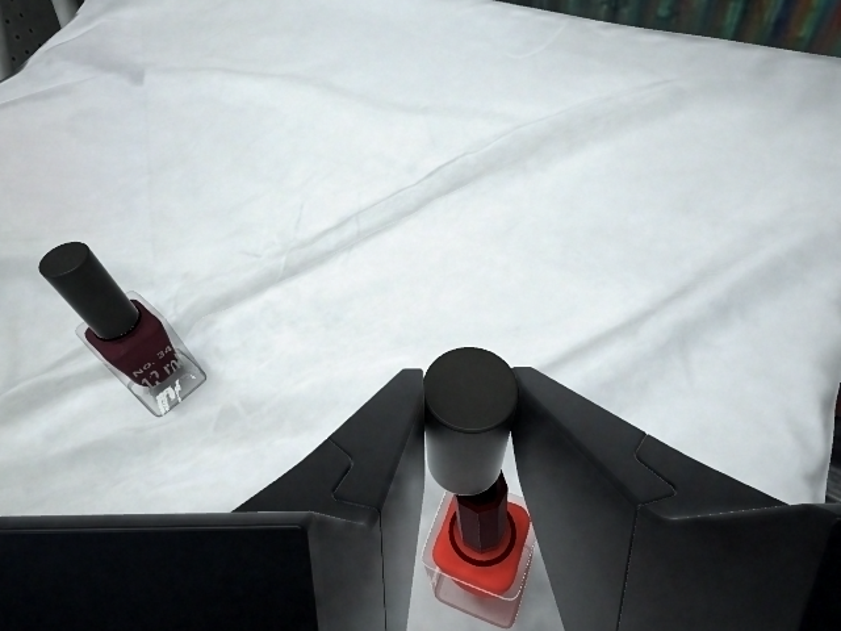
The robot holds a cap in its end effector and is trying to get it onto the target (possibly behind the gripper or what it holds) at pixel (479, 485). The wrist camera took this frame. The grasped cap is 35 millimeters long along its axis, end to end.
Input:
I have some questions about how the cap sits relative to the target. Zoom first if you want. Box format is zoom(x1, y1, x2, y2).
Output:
zoom(340, 290, 620, 570)
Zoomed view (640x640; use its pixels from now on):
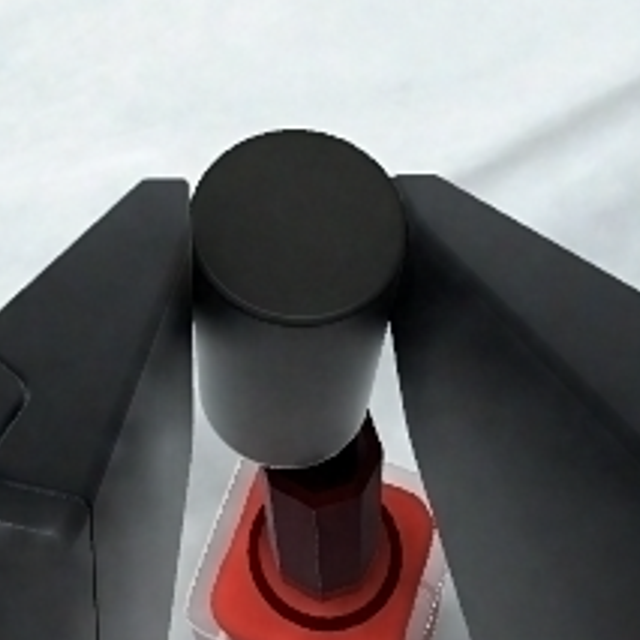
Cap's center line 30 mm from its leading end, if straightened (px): (268, 223)
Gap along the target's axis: 6.2 mm
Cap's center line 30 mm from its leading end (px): (295, 246)
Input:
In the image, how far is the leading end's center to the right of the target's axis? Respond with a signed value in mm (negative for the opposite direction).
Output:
-3.0
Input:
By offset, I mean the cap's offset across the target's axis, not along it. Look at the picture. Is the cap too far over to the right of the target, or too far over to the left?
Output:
left
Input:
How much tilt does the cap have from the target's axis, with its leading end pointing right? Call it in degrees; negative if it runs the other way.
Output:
-4
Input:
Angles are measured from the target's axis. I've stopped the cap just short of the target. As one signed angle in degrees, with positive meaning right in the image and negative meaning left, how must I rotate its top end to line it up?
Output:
-4°
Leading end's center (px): (283, 383)
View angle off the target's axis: 22°
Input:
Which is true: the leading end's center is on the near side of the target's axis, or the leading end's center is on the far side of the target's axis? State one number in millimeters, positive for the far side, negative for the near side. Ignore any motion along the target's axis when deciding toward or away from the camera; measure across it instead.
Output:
+3.9
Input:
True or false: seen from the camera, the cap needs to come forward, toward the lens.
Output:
True
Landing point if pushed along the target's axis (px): (286, 409)
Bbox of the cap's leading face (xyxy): [198, 304, 369, 469]
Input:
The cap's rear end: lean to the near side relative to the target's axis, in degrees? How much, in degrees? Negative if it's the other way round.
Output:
+4
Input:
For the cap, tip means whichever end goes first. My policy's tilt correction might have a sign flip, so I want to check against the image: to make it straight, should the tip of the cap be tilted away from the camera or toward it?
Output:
The tip should be tilted toward the camera.
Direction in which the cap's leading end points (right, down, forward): [0.04, 0.57, 0.82]
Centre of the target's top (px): (318, 445)
